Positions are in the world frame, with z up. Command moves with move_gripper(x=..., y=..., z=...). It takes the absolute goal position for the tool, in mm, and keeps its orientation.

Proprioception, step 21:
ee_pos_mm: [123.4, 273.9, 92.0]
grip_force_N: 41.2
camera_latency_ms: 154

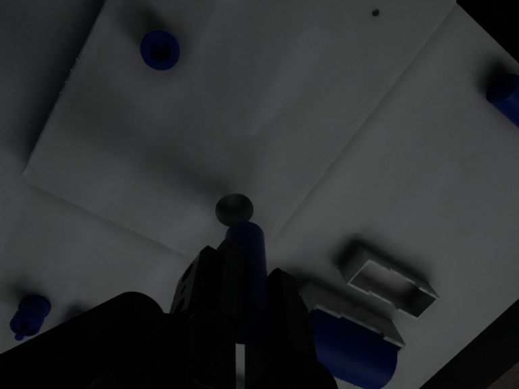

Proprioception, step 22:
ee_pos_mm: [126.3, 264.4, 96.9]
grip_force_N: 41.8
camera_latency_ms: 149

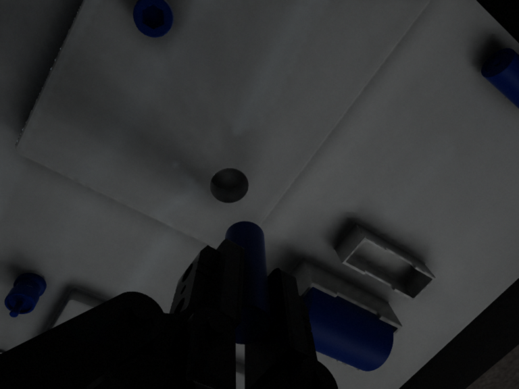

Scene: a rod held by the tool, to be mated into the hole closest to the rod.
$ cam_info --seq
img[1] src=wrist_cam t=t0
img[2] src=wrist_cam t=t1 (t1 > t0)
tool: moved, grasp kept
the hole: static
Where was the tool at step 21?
[123.4, 273.9, 92.0]
